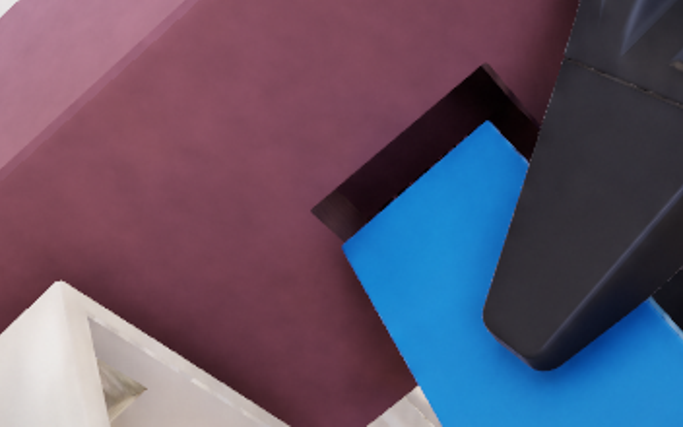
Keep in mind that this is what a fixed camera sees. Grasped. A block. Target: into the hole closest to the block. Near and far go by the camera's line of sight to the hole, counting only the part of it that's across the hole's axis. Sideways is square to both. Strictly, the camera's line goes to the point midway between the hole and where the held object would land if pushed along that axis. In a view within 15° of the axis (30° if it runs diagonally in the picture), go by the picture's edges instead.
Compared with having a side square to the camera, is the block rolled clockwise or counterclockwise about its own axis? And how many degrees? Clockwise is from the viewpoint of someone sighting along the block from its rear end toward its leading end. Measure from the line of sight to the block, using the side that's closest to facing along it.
Counterclockwise, 8 deg
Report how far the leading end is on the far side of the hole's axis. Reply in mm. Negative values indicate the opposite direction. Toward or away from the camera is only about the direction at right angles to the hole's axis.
4
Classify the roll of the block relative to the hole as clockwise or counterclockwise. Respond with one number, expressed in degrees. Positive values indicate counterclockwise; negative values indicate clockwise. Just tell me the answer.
1
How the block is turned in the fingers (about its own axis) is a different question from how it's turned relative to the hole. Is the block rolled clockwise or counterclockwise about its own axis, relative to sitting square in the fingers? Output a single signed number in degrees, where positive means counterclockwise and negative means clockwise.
6
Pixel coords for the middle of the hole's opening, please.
(456, 199)
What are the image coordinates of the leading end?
(464, 232)
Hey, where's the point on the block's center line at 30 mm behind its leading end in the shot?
(559, 363)
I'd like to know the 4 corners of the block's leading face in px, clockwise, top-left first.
(339, 245), (486, 117), (582, 219), (444, 334)
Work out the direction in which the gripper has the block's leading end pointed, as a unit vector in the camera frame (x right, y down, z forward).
[-0.23, -0.50, 0.84]
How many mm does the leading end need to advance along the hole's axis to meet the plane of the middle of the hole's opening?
3 mm
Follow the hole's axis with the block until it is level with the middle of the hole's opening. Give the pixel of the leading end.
(456, 222)
